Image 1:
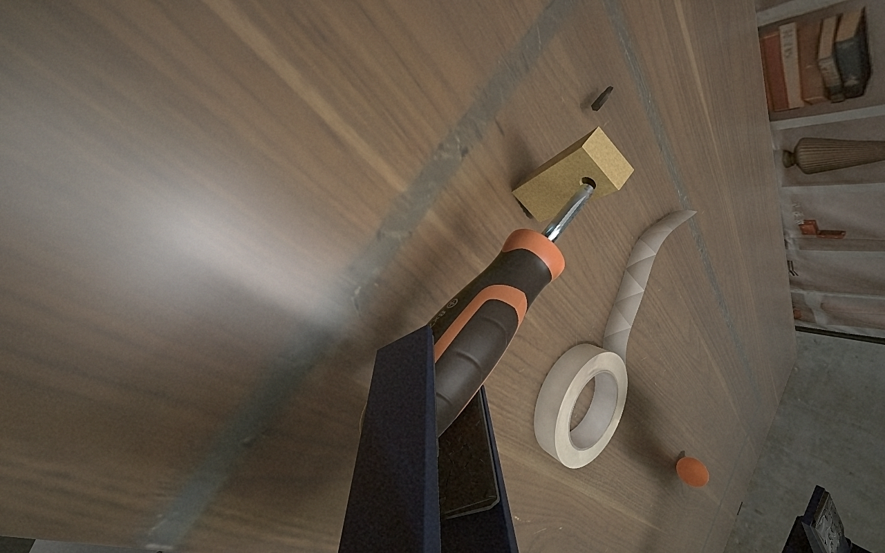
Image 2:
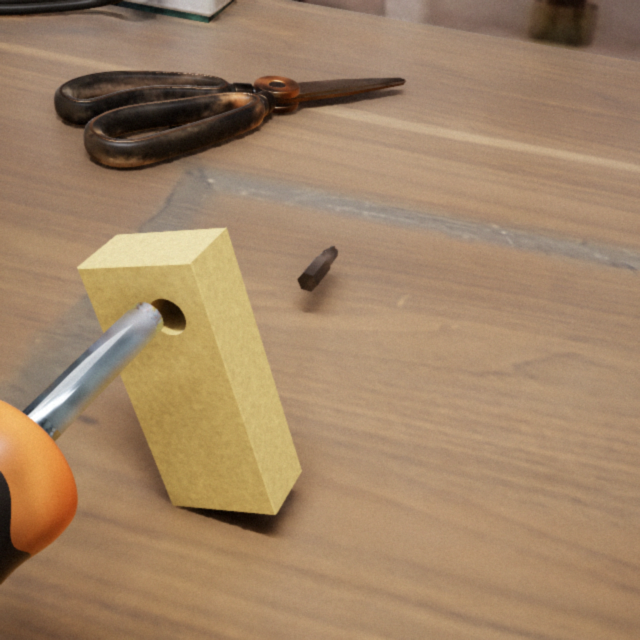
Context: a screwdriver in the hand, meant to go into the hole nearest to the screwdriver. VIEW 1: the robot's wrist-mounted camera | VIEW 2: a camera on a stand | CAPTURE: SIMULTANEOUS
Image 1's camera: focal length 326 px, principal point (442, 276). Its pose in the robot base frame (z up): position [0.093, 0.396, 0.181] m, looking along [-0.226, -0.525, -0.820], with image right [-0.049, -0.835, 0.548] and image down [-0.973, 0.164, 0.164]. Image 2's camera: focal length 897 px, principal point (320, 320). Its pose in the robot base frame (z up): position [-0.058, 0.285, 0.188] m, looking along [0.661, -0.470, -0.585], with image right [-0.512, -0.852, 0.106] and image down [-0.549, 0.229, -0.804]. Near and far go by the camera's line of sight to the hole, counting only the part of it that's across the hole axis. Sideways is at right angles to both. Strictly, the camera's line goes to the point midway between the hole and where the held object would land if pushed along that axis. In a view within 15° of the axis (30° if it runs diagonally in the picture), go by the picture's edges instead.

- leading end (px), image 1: (587, 189)
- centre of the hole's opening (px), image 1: (587, 183)
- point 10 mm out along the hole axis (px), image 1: (578, 195)
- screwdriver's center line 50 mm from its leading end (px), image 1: (536, 251)
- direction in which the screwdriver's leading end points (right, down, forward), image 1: [0.64, -0.72, 0.27]
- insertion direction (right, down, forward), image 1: [0.63, -0.72, 0.28]
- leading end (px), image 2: (147, 317)
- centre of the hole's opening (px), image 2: (167, 317)
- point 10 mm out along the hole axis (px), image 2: (144, 340)
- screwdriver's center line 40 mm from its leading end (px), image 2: (37, 427)
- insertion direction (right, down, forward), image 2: [0.37, -0.52, 0.77]
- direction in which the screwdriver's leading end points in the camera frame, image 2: [0.37, -0.52, 0.77]
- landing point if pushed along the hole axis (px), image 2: (162, 302)
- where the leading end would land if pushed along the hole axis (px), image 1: (593, 181)
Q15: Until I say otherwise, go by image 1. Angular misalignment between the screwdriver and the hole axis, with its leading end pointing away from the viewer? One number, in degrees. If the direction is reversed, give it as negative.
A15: 0
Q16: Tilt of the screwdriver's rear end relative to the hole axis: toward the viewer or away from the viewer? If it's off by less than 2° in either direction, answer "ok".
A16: ok
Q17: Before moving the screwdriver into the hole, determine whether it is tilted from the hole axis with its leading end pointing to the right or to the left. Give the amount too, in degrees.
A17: right, 1°
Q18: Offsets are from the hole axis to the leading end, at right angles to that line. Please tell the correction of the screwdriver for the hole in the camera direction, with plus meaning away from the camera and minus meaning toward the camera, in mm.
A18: +4 mm
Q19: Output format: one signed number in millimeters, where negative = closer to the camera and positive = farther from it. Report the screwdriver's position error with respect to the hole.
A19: -4
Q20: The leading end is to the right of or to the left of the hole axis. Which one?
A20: right
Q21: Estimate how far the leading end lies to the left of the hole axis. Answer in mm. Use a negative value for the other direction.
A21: -2
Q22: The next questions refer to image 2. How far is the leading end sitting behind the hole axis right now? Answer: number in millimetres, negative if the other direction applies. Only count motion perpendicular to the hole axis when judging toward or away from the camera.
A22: -2
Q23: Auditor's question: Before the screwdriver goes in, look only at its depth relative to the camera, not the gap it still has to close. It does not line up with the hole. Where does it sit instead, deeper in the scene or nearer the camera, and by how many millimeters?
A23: Nearer the camera, 2 mm
